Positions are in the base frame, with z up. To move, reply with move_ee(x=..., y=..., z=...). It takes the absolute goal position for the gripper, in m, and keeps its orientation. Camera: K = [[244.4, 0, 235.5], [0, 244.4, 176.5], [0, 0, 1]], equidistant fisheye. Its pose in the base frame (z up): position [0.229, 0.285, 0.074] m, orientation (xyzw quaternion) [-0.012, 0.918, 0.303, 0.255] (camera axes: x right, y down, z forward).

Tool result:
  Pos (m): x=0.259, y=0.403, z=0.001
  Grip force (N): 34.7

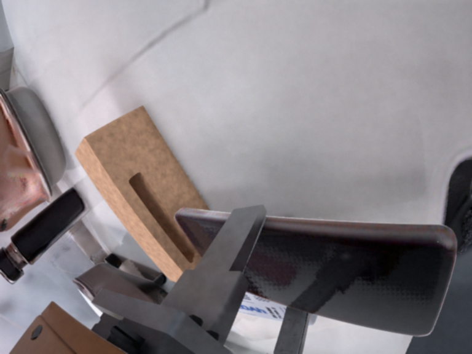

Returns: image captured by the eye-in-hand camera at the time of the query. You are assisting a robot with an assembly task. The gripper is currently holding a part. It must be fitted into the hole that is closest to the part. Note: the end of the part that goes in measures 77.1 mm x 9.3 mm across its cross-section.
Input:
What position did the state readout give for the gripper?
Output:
x=0.259, y=0.403, z=0.001
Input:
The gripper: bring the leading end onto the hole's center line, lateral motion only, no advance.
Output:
move_ee(x=0.274, y=0.372, z=0.007)
